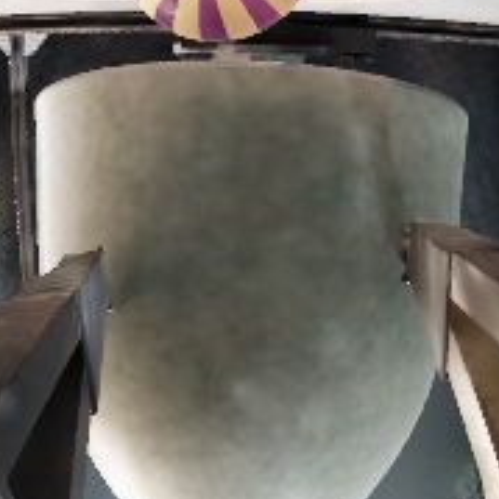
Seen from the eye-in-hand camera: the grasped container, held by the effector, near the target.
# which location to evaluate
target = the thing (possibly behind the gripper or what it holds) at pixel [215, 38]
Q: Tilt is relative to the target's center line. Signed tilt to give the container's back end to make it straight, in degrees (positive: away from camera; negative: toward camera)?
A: +16°

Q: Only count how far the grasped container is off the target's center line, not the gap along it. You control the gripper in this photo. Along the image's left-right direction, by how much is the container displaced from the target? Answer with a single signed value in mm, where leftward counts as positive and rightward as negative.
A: -10.8 mm

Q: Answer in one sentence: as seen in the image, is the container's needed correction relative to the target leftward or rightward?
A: Its needed correction is leftward.
